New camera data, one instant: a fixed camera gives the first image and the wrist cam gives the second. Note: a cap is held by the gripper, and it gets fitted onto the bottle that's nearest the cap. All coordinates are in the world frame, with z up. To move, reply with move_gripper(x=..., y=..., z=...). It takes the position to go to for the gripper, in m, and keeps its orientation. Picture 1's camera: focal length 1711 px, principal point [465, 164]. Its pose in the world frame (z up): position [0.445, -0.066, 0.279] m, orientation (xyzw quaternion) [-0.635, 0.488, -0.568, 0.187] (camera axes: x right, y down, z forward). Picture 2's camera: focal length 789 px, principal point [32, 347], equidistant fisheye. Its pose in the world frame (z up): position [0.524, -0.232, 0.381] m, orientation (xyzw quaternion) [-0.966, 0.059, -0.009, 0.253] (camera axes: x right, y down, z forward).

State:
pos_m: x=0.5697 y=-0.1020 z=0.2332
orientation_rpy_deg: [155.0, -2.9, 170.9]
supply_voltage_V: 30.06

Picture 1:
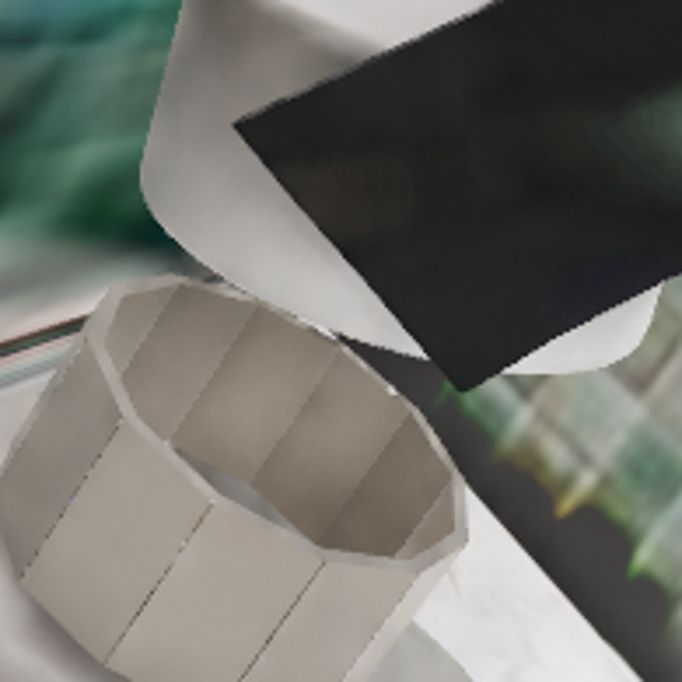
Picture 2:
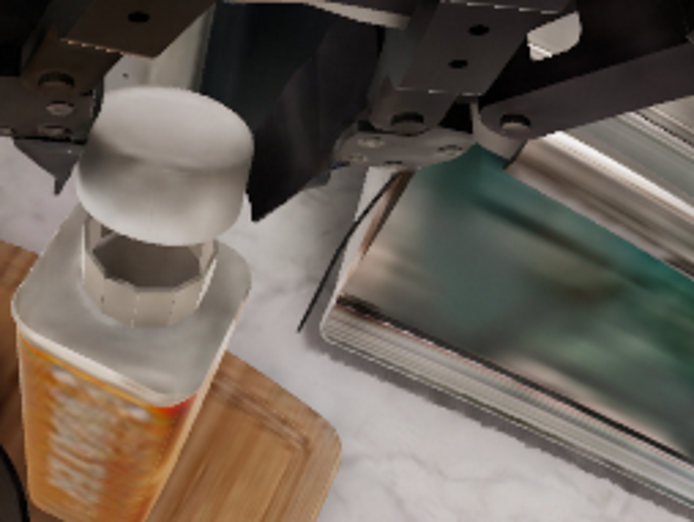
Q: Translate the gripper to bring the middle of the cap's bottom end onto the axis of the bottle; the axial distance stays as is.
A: move_gripper(x=0.5697, y=-0.1022, z=0.2332)
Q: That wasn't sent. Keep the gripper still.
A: move_gripper(x=0.5697, y=-0.1020, z=0.2332)
